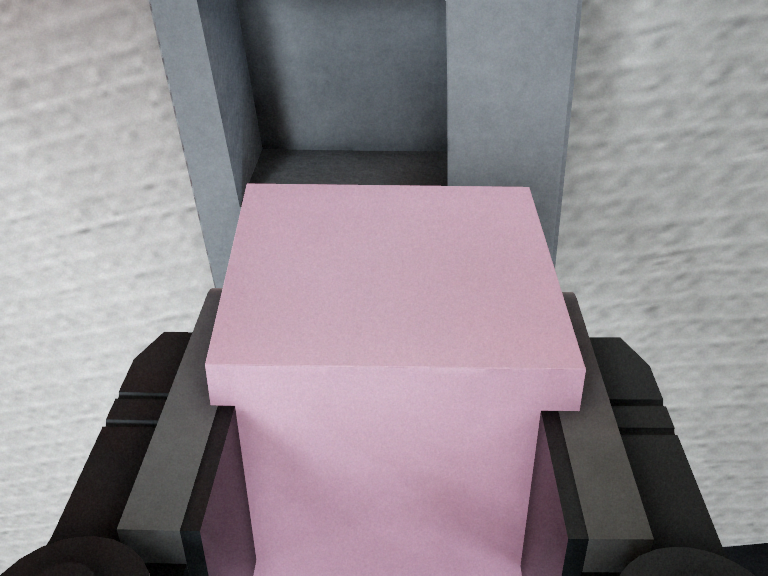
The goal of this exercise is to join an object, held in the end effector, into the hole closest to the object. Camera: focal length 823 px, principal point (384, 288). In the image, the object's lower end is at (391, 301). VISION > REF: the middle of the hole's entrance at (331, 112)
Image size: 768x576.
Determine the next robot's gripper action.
Tilt the object's tail end 2.3 deg left and 5.8 deg farther from the camera, pivoting on its leading end. Move the object 14 mm left and 7 mm closer to the camera. Then push it straight in.

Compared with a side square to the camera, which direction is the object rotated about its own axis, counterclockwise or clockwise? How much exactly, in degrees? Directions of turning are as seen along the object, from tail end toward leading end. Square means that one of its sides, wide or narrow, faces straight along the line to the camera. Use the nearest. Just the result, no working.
Counterclockwise, 2.1 deg

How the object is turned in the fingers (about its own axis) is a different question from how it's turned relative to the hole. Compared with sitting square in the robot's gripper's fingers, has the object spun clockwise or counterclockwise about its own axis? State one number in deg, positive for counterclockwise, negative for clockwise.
+0.6
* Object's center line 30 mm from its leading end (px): (386, 466)
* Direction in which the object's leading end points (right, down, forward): [0.02, -0.56, 0.83]
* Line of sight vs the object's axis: 34.9 deg

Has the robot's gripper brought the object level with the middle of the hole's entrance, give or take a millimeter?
No
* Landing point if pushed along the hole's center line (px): (406, 167)
